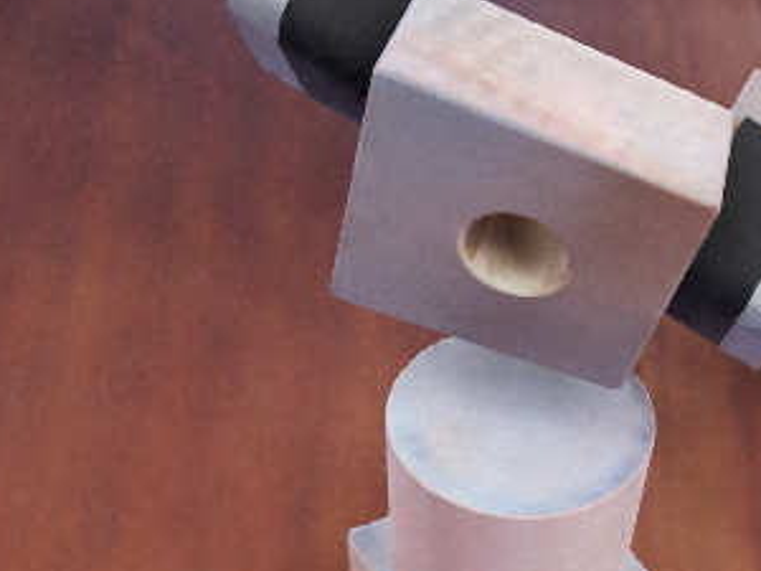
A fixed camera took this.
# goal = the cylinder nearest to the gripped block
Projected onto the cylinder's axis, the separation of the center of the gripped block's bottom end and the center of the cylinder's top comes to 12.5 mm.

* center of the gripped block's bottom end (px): (497, 298)
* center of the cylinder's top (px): (526, 412)
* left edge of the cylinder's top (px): (384, 402)
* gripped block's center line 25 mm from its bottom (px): (563, 123)
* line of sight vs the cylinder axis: 41°
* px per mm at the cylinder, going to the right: 9.3
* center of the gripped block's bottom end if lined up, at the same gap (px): (534, 333)
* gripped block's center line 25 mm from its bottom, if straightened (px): (510, 93)
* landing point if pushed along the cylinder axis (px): (492, 378)
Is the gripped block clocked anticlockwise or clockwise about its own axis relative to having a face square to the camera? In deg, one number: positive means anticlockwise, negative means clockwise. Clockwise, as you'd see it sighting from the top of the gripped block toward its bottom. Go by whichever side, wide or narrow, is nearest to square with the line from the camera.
1
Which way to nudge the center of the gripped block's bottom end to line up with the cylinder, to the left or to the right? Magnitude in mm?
right, 4 mm
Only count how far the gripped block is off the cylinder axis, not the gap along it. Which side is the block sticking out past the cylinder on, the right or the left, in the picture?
left
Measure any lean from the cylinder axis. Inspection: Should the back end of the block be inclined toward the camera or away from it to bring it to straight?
The back end should be inclined 6° away from the camera.
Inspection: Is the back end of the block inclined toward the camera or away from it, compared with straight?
The back end is inclined 6° toward the camera.
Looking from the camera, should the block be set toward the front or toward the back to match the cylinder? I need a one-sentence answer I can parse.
It should be set toward the front.
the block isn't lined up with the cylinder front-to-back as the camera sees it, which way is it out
back, away from the camera
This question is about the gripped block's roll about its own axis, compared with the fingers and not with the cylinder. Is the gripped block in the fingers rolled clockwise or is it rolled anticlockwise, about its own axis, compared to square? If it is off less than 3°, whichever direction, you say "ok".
anticlockwise
